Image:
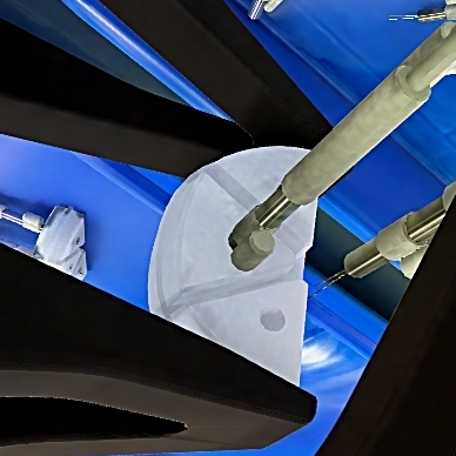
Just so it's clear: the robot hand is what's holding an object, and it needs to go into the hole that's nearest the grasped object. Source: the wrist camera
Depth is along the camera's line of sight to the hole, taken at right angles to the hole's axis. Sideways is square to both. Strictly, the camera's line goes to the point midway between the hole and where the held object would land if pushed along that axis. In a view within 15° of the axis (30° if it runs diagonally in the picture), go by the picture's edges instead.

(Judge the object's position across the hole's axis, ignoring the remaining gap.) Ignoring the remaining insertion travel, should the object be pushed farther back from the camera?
No.

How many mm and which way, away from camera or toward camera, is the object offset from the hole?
2.5 mm away from the camera.

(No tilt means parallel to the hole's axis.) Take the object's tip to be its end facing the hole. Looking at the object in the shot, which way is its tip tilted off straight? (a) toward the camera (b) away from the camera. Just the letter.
b

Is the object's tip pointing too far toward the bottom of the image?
No
